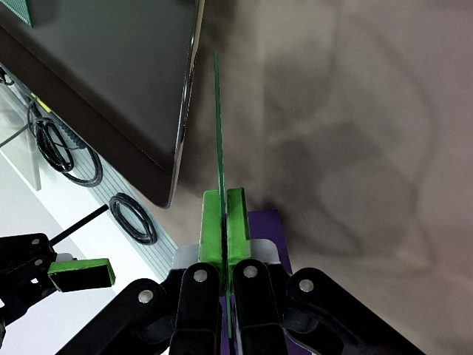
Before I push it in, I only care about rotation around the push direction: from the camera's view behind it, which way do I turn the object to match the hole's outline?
Counterclockwise
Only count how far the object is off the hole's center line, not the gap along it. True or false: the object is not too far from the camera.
False
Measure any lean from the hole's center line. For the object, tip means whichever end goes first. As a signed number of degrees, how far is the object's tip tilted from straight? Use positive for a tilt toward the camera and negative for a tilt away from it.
+2°
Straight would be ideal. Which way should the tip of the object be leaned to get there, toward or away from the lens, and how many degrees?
Away from the lens, 2°
